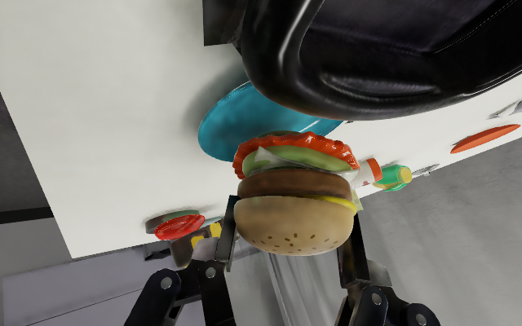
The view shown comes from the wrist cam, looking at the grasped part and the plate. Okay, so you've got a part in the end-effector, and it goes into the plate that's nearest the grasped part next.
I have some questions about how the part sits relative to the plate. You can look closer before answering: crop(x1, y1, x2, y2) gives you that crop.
crop(160, 30, 420, 290)
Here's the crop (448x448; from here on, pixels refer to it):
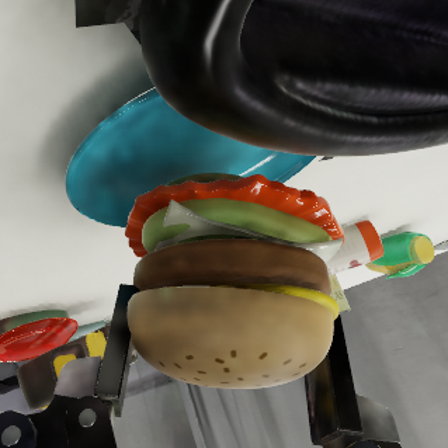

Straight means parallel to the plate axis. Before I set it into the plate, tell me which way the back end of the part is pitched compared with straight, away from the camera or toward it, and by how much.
Toward the camera by 10°

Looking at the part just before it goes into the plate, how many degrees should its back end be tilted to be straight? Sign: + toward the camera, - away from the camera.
-10°

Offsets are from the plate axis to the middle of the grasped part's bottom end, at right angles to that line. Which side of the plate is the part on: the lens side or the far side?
the far side

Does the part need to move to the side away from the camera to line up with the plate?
No

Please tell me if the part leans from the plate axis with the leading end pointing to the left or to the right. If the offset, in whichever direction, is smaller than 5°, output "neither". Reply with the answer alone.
right
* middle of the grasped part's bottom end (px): [214, 202]
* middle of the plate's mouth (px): [206, 170]
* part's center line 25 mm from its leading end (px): [212, 263]
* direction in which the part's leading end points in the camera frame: [0.07, -0.90, 0.43]
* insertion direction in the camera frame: [-0.27, -0.90, 0.34]
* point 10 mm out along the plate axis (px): [214, 194]
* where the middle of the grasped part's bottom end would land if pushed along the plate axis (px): [208, 185]
